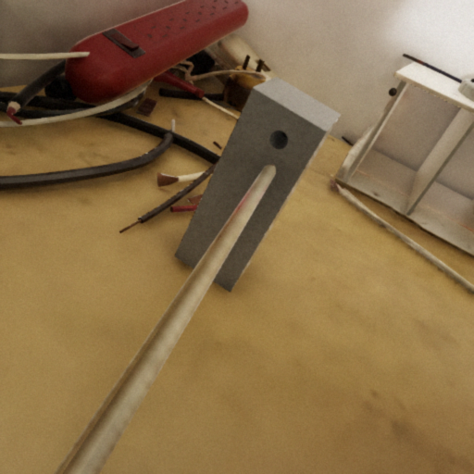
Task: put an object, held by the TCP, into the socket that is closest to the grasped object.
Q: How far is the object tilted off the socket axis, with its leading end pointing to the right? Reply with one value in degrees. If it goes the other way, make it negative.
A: -6
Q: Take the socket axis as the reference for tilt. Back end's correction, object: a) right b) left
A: b
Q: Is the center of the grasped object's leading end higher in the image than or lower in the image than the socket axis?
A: Lower
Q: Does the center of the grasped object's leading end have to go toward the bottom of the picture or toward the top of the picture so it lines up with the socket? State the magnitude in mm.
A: Up, 9.6 mm
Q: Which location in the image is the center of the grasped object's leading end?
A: (272, 165)
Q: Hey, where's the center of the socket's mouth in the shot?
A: (278, 140)
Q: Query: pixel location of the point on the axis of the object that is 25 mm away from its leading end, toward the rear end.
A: (260, 184)
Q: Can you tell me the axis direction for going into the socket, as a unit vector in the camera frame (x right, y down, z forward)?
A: [0.35, -0.42, 0.83]
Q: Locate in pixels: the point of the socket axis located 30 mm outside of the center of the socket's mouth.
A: (257, 158)
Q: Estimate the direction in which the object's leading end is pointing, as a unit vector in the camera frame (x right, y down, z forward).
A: [0.26, -0.44, 0.86]
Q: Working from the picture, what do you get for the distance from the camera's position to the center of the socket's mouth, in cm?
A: 20.4 cm
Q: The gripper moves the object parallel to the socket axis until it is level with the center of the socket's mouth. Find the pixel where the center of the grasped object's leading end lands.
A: (277, 160)
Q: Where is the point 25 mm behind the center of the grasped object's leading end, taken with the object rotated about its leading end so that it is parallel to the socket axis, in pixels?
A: (254, 184)
